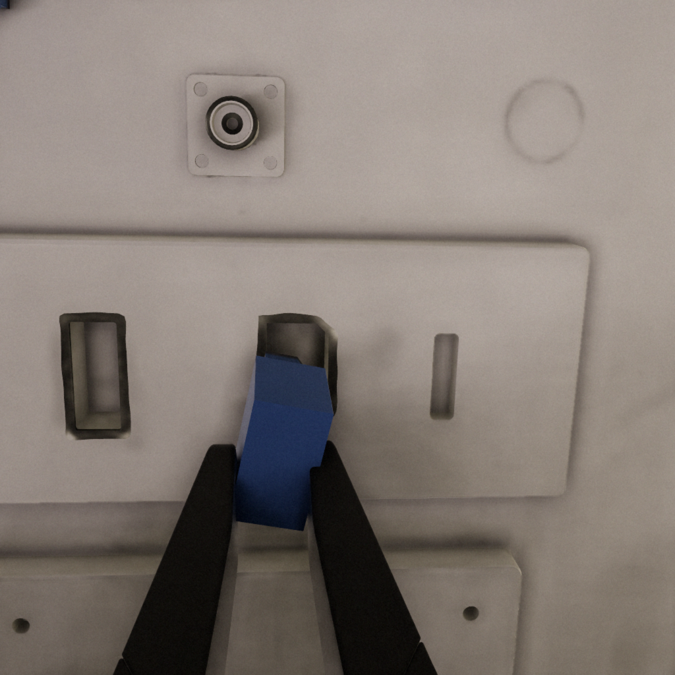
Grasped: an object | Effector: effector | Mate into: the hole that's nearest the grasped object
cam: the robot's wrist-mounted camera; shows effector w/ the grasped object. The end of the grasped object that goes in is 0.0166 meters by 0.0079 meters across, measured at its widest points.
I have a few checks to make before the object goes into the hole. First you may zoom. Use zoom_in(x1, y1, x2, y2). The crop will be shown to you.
zoom_in(160, 250, 430, 520)
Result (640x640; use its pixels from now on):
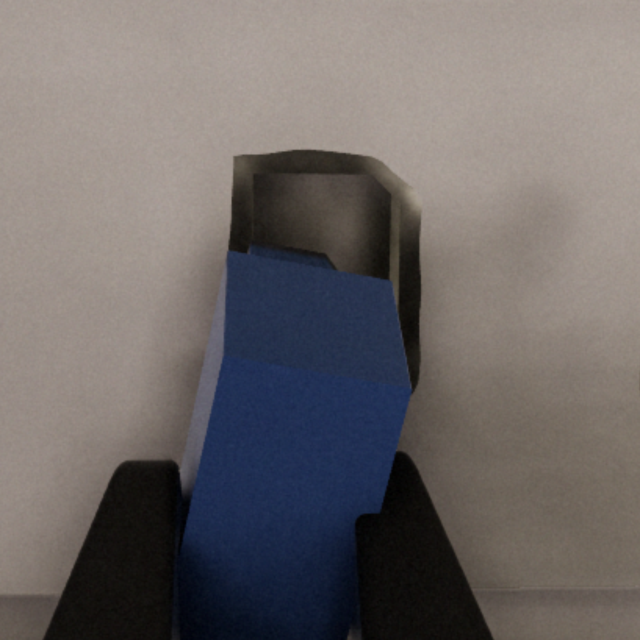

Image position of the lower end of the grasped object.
[279, 345]

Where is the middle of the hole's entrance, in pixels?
[325, 295]

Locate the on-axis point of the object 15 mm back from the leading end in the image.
[281, 435]

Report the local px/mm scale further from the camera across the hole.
12.2

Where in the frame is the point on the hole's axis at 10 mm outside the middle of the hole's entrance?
[330, 334]

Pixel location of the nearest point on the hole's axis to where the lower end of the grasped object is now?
[326, 302]

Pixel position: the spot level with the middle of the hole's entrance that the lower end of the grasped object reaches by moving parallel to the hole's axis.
[279, 338]

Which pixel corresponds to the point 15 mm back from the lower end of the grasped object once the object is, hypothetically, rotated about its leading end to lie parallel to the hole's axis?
[280, 412]

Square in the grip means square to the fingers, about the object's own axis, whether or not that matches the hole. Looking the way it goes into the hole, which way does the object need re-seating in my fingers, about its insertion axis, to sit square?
Counterclockwise

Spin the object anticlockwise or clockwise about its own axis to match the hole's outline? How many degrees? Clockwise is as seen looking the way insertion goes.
11° anticlockwise

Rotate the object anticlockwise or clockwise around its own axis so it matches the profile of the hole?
anticlockwise

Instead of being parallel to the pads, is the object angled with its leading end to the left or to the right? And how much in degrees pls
0°

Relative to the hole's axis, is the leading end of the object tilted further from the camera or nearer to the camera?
nearer

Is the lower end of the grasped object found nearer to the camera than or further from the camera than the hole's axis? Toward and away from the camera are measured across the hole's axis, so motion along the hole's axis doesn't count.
further

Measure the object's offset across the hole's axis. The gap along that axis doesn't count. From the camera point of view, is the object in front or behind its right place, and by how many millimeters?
Behind, 3.3 mm
